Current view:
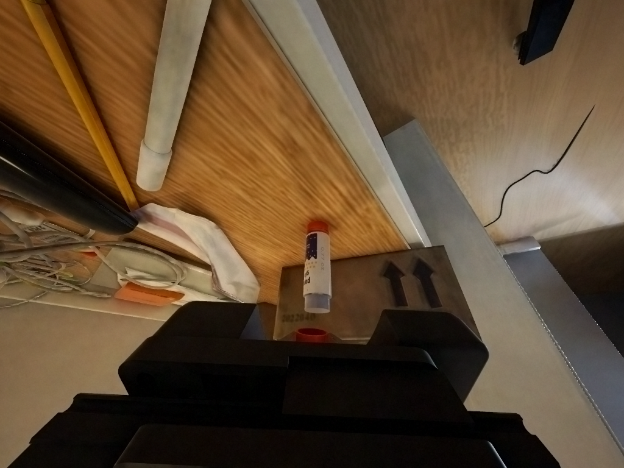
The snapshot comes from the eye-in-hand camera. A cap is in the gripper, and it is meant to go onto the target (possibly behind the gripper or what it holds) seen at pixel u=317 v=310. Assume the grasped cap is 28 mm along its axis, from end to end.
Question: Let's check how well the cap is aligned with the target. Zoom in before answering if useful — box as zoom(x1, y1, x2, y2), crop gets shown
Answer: zoom(270, 280, 370, 380)
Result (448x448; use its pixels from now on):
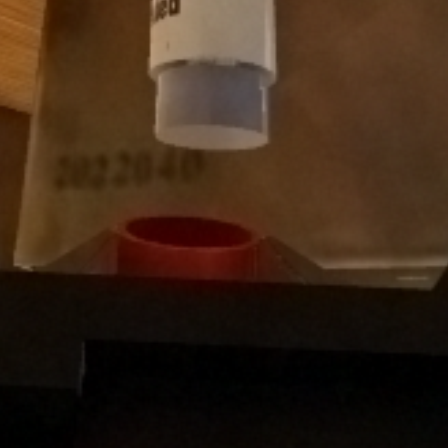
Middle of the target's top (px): [211, 138]
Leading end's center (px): [189, 231]
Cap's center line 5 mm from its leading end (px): [187, 261]
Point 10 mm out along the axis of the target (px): [210, 195]
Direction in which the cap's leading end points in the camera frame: [0.06, -0.96, 0.28]
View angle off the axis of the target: 78 deg
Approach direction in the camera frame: [0.04, -0.82, 0.56]
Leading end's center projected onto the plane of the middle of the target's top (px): [192, 137]
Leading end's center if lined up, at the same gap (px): [209, 232]
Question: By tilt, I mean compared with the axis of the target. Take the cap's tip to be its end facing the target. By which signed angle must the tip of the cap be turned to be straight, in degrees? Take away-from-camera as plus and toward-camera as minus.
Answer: +18°
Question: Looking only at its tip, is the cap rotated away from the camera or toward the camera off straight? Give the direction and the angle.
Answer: Toward the camera, 18°
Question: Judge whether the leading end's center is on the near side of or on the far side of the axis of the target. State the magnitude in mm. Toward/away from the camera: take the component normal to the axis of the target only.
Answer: Can't tell exactly from this view: probably between 2.0 mm to the near side and 8.0 mm to the far side. A closer look or another angle would help.
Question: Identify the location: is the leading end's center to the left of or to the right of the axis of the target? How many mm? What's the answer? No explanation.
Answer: Left, 3.6 mm
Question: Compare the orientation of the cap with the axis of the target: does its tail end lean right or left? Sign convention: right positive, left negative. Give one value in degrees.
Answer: -1
